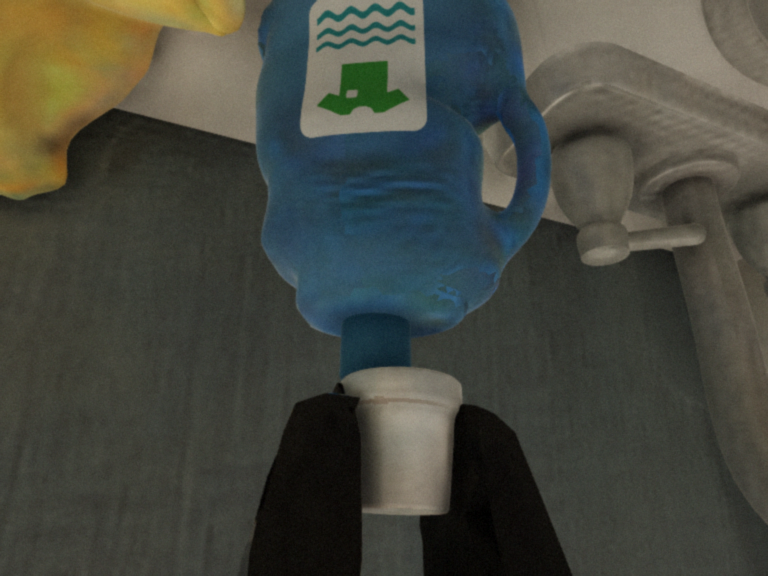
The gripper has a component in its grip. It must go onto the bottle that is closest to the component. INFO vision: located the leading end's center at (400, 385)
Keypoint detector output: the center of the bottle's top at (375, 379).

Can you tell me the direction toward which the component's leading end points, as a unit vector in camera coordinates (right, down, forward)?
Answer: [0.03, -0.89, 0.46]
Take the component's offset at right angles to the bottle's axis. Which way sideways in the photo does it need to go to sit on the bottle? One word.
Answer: left
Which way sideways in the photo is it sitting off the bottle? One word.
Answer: right
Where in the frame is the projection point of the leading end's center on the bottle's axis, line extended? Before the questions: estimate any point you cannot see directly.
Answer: (375, 387)
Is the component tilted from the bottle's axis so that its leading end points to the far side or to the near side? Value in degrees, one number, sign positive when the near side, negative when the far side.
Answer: -4
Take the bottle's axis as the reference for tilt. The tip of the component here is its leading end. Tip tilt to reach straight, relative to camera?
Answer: 4° toward the camera.
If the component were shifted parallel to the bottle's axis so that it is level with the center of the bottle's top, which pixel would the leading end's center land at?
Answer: (400, 376)
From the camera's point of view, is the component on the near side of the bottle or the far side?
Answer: The near side.
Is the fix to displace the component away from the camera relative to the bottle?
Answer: Yes
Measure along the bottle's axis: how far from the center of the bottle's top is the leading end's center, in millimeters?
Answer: 2 mm
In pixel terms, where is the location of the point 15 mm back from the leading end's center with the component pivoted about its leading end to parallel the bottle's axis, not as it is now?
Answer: (400, 461)
